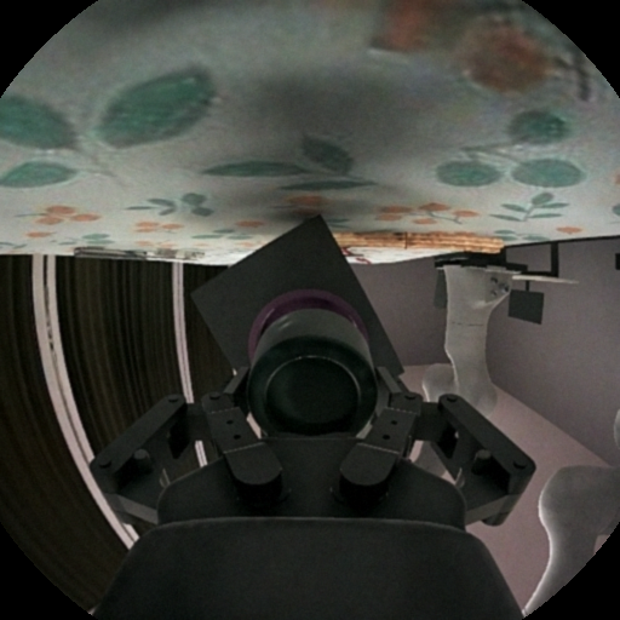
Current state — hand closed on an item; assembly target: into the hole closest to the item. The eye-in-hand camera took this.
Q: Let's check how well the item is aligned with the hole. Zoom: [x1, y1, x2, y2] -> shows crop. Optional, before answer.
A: [220, 280, 420, 480]
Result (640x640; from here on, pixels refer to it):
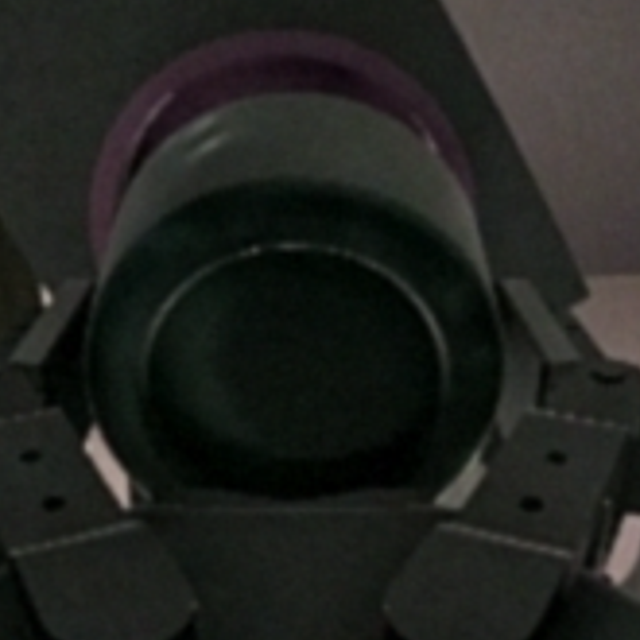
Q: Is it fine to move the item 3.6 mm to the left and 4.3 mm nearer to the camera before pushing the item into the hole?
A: Yes. It's already straight, so go ahead.
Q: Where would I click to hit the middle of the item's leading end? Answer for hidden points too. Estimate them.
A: (295, 279)
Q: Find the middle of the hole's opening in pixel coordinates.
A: (281, 226)
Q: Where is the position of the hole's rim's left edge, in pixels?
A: (112, 214)
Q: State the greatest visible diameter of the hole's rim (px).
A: 340
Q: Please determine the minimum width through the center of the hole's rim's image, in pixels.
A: 324
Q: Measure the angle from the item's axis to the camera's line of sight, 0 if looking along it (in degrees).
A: 20.5
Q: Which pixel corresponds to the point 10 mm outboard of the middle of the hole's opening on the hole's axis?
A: (280, 239)
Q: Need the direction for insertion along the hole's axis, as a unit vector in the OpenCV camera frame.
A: [0.02, -0.13, 0.99]
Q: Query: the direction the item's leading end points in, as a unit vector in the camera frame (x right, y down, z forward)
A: [0.01, -0.14, 0.99]
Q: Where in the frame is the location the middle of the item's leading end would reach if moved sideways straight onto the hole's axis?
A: (278, 258)
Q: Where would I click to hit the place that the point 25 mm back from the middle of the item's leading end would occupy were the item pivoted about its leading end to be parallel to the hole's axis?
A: (293, 327)
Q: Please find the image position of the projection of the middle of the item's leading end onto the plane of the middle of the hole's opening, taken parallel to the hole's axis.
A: (296, 245)
